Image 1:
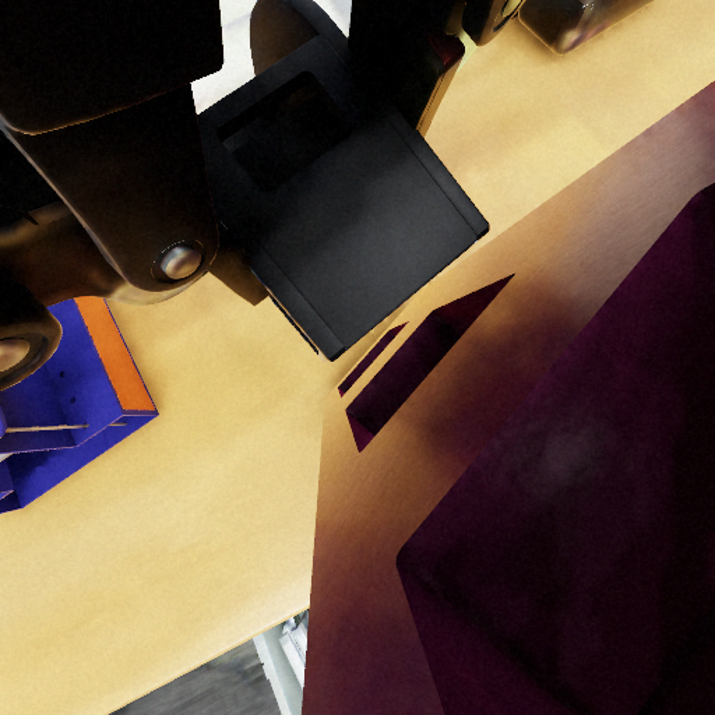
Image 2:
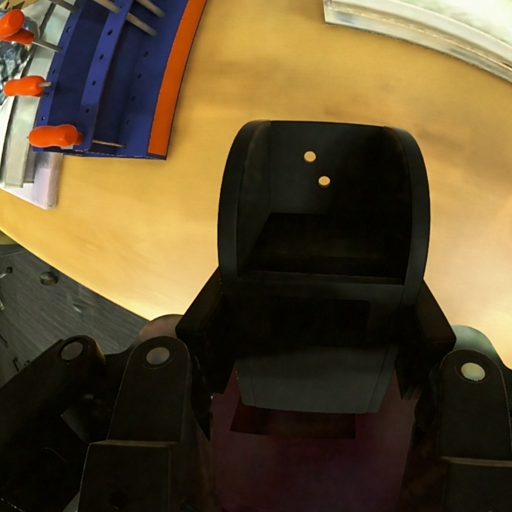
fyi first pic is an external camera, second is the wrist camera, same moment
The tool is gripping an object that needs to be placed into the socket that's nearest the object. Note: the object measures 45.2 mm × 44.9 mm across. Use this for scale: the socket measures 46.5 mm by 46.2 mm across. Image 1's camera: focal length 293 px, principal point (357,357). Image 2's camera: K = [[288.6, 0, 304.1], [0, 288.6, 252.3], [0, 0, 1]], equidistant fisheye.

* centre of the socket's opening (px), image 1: (407,359)
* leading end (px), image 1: (389,312)
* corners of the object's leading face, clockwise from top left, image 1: (325,364), (420,285), (494,227), (331,364)
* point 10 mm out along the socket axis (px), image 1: (379,334)
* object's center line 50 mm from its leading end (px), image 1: (271,167)
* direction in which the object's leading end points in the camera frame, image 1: [0.64, 0.77, 0.06]
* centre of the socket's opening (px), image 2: (298,387)
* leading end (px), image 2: (313,362)
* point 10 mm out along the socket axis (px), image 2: (294,371)
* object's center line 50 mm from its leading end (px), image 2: (321,242)
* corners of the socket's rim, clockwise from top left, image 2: (256,346), (354,345), (357,438), (229,431)
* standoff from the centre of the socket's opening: 12 mm
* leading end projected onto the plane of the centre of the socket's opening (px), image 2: (316,380)
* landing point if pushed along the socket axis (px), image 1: (420,341)
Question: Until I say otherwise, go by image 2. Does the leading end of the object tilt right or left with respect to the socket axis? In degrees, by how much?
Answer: left, 7.9 degrees
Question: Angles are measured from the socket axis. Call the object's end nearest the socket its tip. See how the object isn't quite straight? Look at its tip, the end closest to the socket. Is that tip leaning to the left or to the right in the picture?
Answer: Left
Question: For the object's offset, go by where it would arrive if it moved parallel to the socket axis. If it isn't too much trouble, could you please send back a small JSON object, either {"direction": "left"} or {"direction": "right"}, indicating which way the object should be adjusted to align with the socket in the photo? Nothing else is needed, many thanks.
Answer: {"direction": "left"}
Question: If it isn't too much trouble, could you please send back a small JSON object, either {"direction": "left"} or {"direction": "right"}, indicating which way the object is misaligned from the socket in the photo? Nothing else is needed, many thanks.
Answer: {"direction": "right"}
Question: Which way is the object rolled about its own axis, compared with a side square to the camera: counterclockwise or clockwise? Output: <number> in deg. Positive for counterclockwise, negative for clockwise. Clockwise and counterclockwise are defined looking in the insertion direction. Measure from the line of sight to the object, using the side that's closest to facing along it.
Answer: 1.0
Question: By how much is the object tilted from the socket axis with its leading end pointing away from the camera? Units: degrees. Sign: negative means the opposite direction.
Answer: 1.9
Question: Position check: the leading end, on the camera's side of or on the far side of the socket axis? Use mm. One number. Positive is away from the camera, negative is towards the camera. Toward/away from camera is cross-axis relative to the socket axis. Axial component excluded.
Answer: 2
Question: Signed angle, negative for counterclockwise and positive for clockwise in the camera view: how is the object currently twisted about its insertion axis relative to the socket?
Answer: -2.4°
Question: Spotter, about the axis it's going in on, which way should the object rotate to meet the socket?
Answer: Clockwise
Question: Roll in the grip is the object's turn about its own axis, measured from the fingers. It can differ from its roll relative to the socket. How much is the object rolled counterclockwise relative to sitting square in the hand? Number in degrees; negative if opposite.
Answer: 0.6
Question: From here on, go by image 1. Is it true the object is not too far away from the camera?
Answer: No
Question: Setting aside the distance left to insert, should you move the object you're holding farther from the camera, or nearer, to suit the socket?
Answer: Nearer
